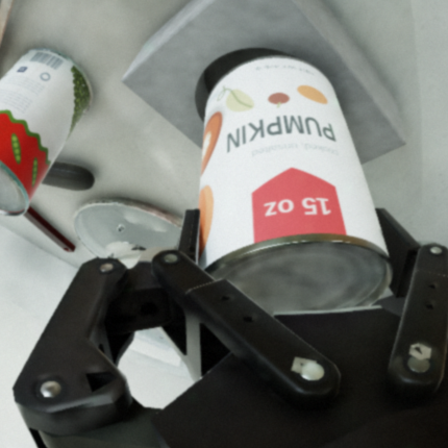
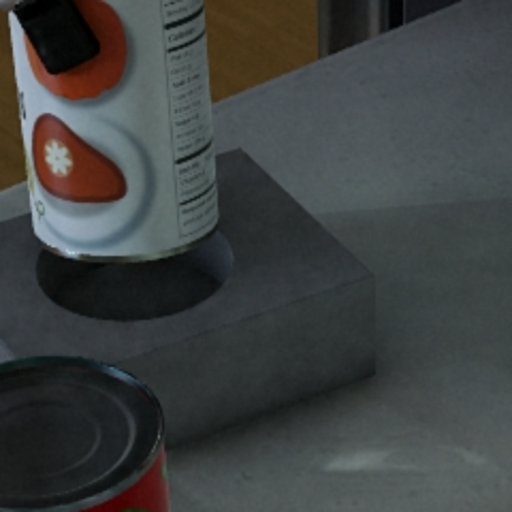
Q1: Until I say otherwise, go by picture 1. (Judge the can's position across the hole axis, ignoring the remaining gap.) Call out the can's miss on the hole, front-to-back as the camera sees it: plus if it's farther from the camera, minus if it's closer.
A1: -5.0 mm
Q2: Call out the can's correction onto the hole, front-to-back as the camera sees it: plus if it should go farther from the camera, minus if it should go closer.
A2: +5.0 mm
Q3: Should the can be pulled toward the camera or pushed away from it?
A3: pushed
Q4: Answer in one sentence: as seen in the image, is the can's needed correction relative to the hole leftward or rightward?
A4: Its needed correction is leftward.
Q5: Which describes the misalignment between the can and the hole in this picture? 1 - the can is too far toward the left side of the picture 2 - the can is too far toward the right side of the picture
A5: 2
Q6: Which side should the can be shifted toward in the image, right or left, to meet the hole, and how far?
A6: Left, 7.0 mm
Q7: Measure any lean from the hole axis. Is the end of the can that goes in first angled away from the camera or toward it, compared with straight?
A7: away
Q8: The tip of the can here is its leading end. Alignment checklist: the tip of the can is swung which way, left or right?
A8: left
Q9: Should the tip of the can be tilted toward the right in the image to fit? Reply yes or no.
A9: yes
